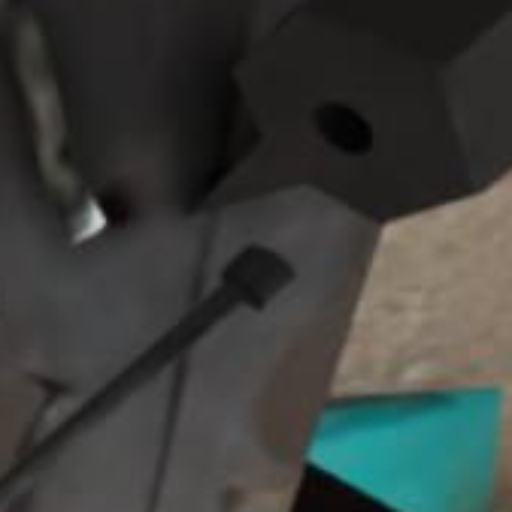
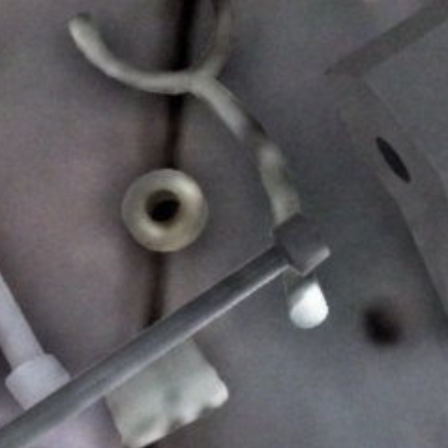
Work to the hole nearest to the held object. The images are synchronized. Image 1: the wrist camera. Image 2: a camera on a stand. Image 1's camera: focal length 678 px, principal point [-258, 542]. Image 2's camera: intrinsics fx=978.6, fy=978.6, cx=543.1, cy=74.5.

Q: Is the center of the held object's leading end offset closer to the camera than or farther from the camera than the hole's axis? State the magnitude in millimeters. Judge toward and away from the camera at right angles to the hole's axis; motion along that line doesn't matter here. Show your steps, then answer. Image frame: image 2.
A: Image 2: leading end at [313, 232], hole at [392, 159]
Image 1: leading end at [271, 261], hole at [341, 128]
Let g be the gap along the axis, d the offset away from image 2's camera, and s the offset downward in image 2
s ≈ 2.0 mm
In image 2 it looks 14.2 mm out along the axis: 0.97 g + 0.24 d = 14.2
In image 1 it looks 6.9 mm across the axis (down is positive): -0.77 d + 0.64 s = 6.9
Solving: g = 16.4 mm, d = -7.3 mm
Answer: Closer, 7.3 mm

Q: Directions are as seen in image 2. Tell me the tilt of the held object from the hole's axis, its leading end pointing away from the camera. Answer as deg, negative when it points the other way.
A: 2
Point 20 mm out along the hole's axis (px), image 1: [200, 253]
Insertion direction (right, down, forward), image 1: [0.67, -0.65, -0.34]
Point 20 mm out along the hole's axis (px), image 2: [277, 239]
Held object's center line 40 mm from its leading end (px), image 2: [27, 432]
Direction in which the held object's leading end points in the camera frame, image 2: [0.74, -0.52, 0.44]
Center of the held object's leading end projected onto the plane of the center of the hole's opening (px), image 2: [410, 163]
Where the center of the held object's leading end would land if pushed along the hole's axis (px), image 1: [398, 154]
